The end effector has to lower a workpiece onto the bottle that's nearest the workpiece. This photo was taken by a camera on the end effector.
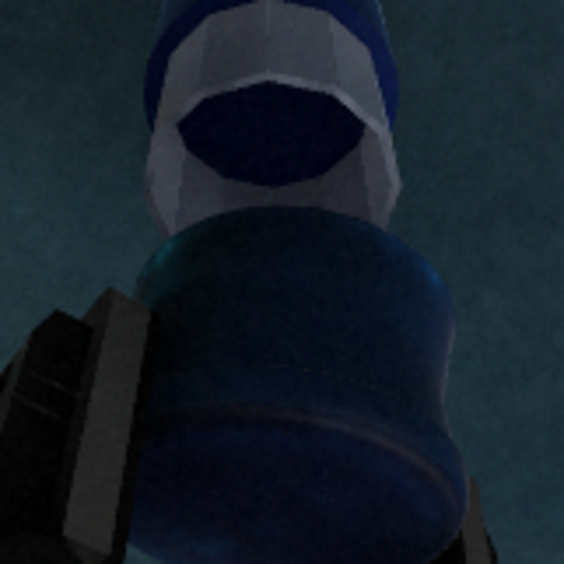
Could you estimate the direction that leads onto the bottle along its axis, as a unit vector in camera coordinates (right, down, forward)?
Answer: [-0.02, -0.64, 0.77]
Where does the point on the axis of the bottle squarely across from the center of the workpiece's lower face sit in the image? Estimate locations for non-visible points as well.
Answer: [271, 260]
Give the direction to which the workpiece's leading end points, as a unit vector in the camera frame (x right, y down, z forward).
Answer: [0.08, -0.73, 0.67]
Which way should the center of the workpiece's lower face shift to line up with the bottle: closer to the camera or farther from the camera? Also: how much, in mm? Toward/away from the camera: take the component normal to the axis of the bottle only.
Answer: 11 mm closer
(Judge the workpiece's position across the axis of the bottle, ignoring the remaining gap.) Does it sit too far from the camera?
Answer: Yes.
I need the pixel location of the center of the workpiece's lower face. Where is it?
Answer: [293, 323]
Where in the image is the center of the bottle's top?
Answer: [271, 189]
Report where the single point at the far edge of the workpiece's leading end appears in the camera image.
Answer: [296, 415]
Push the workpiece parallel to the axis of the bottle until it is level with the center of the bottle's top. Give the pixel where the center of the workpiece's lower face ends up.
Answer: [291, 248]
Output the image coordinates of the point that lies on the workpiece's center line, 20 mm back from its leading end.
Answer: [280, 438]
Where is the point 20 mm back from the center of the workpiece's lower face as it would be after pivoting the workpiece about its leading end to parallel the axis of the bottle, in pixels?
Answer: [296, 426]
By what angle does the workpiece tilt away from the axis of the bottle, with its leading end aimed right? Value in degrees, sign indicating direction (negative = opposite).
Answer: 6
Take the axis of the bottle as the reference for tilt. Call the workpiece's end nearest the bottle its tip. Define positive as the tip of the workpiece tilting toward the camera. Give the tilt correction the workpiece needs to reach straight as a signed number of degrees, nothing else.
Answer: -8
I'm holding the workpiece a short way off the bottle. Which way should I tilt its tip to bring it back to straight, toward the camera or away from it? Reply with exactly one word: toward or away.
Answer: away
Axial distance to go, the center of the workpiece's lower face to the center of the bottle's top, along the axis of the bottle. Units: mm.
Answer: 18 mm
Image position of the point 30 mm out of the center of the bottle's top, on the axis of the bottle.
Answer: [272, 319]
